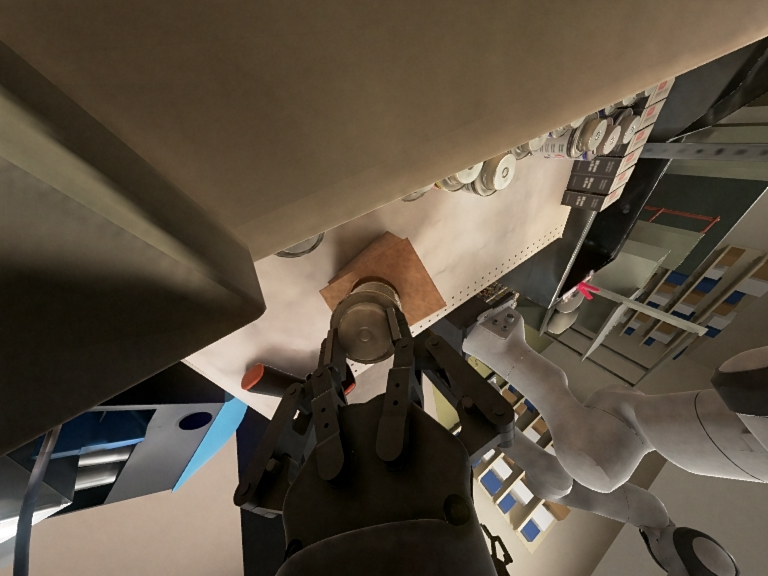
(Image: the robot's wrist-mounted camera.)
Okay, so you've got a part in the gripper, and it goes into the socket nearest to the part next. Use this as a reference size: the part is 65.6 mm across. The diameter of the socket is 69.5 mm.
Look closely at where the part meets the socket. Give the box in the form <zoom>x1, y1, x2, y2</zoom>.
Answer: <zoom>320, 250, 420, 350</zoom>
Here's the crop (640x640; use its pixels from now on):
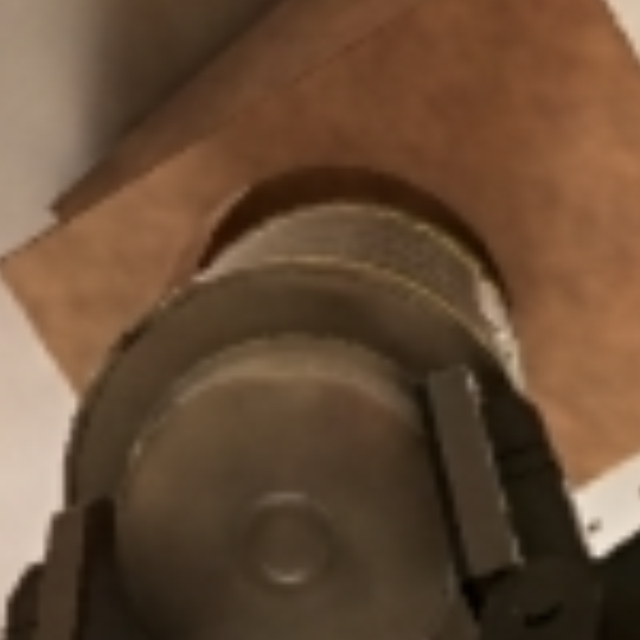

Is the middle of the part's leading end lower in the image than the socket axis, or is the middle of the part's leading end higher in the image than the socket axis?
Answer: Lower

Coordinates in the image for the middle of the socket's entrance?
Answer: (335, 345)

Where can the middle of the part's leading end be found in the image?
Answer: (348, 373)

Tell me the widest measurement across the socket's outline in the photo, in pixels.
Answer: 362 px

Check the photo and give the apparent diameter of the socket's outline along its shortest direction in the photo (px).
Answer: 351 px

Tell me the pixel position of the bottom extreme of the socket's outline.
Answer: (336, 520)

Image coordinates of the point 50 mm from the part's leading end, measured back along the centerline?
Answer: (322, 443)

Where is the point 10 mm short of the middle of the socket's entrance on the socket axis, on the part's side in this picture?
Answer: (330, 356)

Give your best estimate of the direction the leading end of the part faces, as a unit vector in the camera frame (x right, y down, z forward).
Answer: [0.04, -0.13, 0.99]

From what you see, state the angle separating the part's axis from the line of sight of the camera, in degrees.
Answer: 13°

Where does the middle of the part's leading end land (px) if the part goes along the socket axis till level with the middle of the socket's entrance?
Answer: (350, 367)
